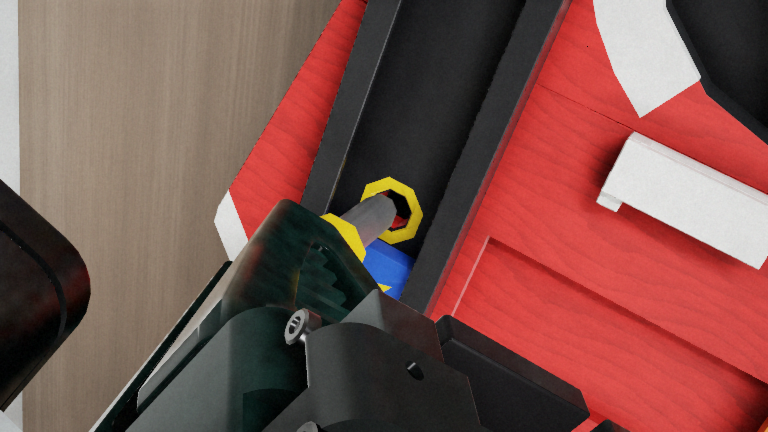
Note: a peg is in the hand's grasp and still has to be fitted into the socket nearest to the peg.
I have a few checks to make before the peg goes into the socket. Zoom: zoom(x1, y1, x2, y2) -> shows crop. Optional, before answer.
zoom(310, 140, 460, 290)
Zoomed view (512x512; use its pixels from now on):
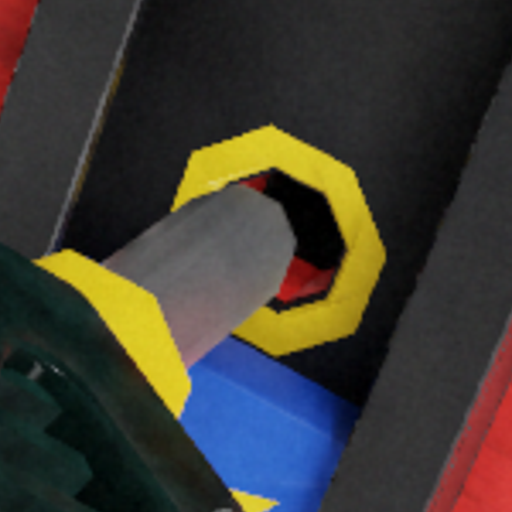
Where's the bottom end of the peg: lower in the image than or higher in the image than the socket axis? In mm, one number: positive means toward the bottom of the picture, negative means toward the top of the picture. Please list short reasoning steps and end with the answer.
Leading end at [250, 233], socket at [273, 242]
Gap along the axis ≈ 9.7 mm
Pushed straight in, it lands at [300, 197]
Its miss has a component of 48.6 px toward the top of the picture
Scale that way ≈ 11.89 px/mm
Offset = 48.6 / 11.89 = 4.1 mm
Final answer: -4.1
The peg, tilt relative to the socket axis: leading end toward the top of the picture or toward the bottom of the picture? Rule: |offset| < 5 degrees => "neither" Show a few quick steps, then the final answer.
Leading end at [250, 233]
20 mm back along its center line: [139, 319]
If it were straight, that would be at [135, 315]
The difference has a component of 3.1 px toward the bottom of the picture
At about 13.23 px/mm, that's 3.1 / 13.23 = 0.2 mm
Its tail end leans asin(0.2 / 20) = 1° that way, so its leading end points toward the top of the picture
Final answer: neither
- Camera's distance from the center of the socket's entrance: 24.1 cm
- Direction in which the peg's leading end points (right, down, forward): [0.39, -0.31, 0.86]
